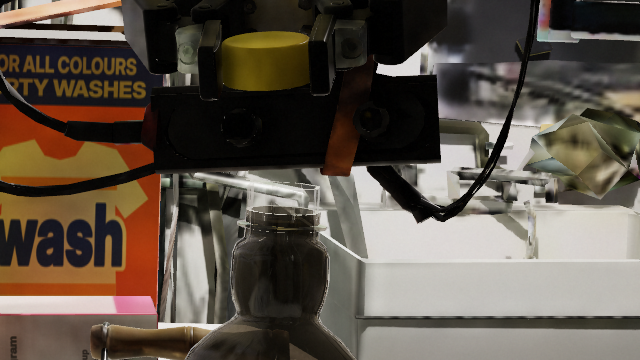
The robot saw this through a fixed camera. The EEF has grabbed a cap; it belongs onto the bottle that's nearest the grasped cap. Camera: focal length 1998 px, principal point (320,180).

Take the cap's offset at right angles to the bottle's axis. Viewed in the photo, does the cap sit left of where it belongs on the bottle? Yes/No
Yes
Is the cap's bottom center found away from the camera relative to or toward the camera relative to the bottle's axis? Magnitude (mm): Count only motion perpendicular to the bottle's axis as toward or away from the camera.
Hard to tell from this view: probably between 12.0 mm toward and 4.0 mm away. A closer look or another angle would help.
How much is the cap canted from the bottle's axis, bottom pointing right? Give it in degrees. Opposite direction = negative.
5
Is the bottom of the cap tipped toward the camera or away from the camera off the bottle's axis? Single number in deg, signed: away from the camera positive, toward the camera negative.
9
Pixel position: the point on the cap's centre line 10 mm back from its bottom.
(267,55)
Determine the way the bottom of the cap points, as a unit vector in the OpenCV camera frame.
[0.05, 0.96, 0.26]
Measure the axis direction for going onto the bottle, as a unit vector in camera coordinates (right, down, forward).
[-0.04, 0.99, 0.10]
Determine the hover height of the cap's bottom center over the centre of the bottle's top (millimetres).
39.9
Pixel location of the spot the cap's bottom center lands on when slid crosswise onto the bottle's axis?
(288,81)
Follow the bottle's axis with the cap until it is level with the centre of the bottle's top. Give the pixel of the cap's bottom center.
(264,185)
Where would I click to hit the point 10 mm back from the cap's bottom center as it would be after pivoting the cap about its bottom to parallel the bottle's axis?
(269,54)
